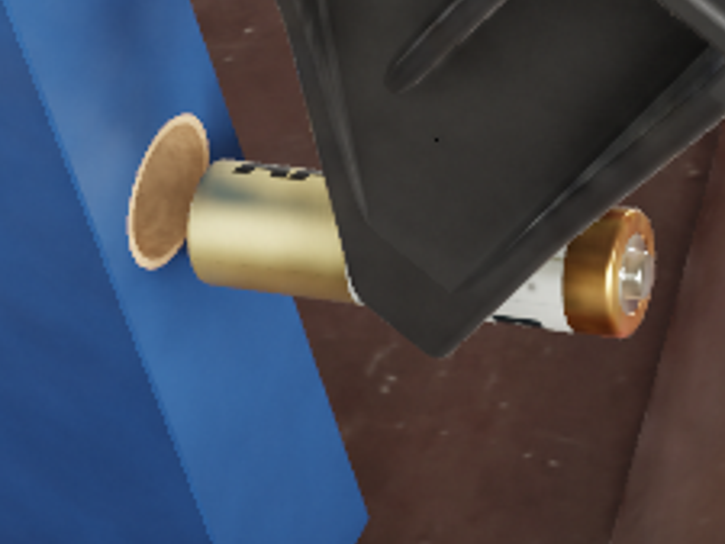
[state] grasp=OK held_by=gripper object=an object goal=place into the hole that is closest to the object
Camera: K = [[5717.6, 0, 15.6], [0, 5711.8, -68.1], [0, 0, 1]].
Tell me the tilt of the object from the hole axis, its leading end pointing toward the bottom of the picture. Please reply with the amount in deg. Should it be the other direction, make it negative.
9
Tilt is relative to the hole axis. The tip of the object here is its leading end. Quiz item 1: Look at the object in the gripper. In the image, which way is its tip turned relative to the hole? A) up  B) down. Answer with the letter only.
B
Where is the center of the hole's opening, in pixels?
[168, 191]
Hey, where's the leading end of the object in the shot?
[212, 221]
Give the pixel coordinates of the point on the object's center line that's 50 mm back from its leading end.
[644, 275]
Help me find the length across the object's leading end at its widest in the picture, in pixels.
126 px
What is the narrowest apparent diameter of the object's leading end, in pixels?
51 px
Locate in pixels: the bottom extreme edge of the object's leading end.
[202, 284]
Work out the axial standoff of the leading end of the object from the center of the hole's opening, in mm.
6 mm
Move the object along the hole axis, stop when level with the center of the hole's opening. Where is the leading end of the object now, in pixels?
[166, 207]
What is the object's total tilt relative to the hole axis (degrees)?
9°
